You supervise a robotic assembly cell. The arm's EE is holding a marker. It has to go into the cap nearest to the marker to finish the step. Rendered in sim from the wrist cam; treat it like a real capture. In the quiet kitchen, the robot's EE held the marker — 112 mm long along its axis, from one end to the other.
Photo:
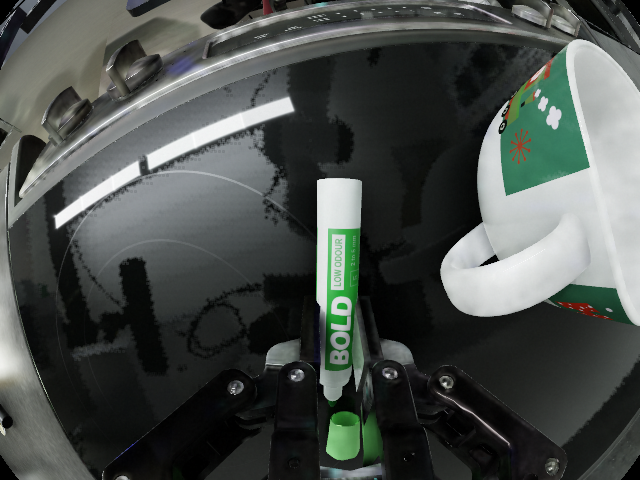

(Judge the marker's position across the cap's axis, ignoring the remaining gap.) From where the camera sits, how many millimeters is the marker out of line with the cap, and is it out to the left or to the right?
7.2 mm, to the left

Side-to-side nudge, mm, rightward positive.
7.2 mm

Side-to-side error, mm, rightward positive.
-7.2 mm

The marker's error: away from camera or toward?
Away from the camera.

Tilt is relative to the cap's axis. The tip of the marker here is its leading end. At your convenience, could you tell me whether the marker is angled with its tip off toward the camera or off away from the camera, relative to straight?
Away
